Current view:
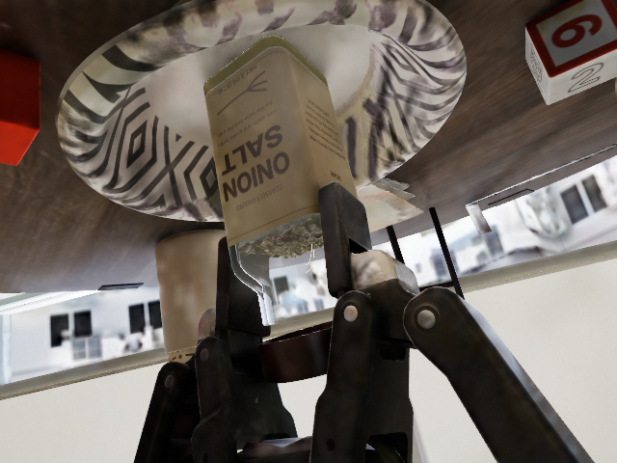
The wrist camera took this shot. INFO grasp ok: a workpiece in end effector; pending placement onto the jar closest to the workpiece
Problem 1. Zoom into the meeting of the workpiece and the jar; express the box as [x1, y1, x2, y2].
[210, 240, 390, 420]
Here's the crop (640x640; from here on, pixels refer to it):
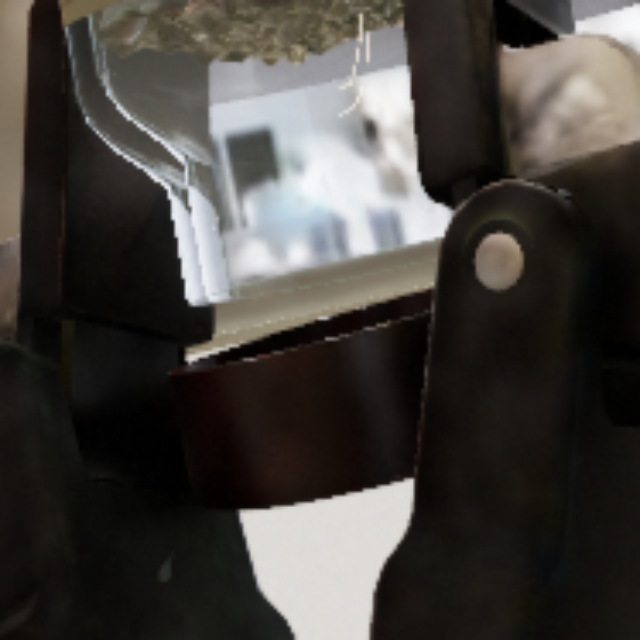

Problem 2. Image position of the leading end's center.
(383, 311)

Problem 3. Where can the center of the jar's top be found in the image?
(375, 264)

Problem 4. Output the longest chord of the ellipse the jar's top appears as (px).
381 px

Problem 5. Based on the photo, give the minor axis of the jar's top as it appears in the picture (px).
21 px

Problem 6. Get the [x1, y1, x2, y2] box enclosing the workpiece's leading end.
[168, 252, 597, 374]

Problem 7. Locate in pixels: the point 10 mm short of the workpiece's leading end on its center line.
(410, 413)

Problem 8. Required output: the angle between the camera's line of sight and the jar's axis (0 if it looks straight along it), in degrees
87°

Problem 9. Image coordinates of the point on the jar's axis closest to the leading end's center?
(385, 310)

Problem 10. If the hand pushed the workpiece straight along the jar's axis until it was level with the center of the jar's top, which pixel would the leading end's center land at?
(373, 263)

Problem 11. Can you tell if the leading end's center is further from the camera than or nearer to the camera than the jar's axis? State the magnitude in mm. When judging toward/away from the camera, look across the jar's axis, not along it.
Unclear from this view: probably between 19.0 mm nearer and 9.0 mm further. A closer look or another angle would help.

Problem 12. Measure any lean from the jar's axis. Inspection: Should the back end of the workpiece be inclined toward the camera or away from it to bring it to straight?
The back end should be inclined 4° toward the camera.

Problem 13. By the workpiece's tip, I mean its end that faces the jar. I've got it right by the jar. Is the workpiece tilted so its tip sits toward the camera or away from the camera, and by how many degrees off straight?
Tip toward the camera, 4°

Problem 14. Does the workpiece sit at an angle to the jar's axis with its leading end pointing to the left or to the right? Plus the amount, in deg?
Left, 3°

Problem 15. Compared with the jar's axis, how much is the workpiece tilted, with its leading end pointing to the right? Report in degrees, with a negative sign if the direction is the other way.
-3

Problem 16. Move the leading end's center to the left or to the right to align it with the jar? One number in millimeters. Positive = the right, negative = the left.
0.2
